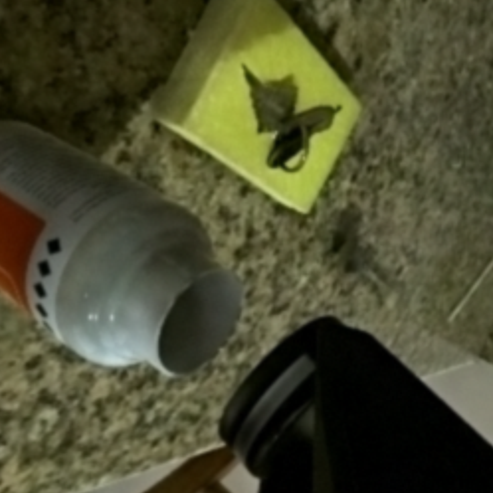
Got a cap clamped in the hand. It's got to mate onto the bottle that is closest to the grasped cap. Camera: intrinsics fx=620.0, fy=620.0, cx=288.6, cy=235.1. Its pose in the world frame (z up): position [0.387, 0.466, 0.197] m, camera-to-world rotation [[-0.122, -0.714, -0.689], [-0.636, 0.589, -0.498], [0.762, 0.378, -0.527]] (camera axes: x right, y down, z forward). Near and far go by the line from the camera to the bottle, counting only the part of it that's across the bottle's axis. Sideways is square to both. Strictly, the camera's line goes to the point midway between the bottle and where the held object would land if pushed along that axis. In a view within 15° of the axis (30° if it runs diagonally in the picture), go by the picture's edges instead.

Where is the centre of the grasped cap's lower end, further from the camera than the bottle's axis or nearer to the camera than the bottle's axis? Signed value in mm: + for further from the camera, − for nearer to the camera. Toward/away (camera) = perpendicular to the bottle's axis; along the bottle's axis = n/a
5.5
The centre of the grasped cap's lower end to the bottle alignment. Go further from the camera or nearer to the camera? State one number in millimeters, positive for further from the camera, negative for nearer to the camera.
-5.5
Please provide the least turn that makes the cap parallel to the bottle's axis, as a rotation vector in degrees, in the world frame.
[7, 13, 0]
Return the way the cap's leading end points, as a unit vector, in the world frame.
[0.23, -0.12, -0.97]
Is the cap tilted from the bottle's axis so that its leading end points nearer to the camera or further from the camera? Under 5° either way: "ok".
nearer
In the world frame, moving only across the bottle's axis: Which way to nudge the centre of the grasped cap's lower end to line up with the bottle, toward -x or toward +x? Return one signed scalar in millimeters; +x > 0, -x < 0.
5.2
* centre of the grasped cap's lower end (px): (280, 376)
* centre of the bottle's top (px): (202, 323)
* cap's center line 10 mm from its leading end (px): (308, 405)
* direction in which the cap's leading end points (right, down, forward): [-0.69, -0.60, 0.41]
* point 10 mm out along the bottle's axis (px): (229, 341)
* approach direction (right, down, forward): [-0.76, -0.38, 0.53]
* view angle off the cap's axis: 74°
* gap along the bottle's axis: 24.6 mm
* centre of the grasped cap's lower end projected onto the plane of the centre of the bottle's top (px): (210, 331)
